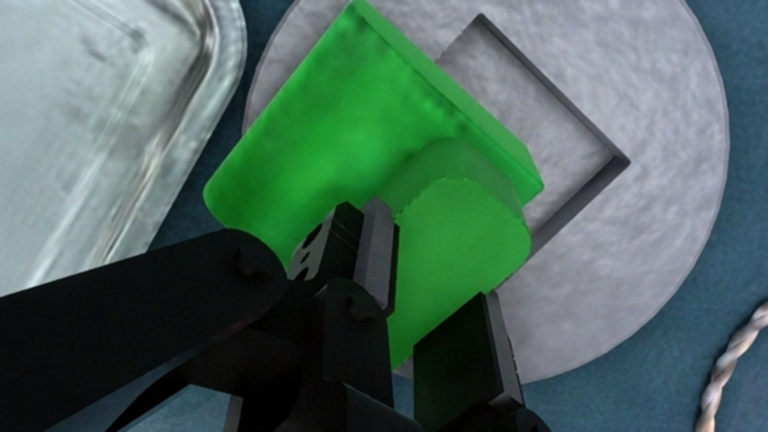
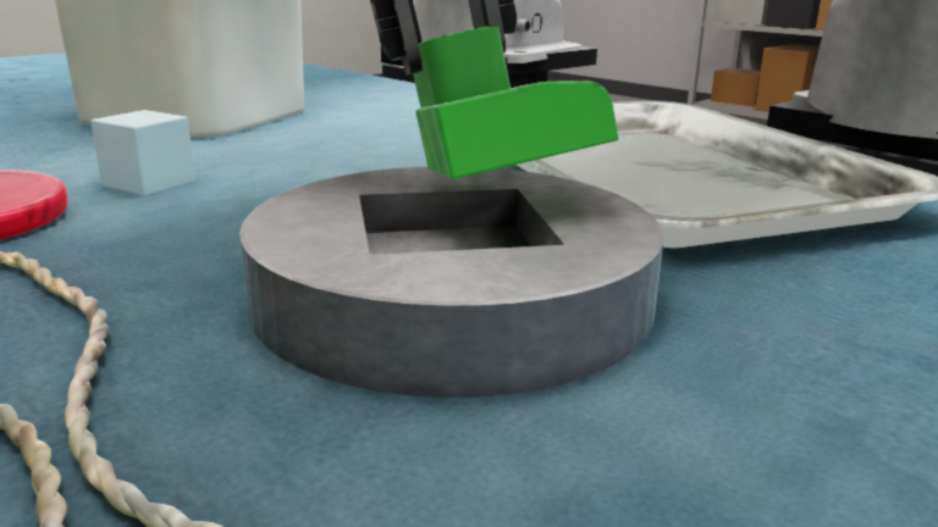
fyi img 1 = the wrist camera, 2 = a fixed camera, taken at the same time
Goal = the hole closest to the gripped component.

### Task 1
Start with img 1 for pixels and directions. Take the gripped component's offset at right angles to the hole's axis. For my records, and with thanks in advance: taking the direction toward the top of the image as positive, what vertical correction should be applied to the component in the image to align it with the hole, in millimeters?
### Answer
-5.5 mm
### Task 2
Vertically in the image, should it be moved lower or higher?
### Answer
Lower
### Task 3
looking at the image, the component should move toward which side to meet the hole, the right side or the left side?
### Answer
the right side
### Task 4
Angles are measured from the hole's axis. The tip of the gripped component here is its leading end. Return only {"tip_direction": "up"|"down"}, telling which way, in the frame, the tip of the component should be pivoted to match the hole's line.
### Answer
{"tip_direction": "down"}
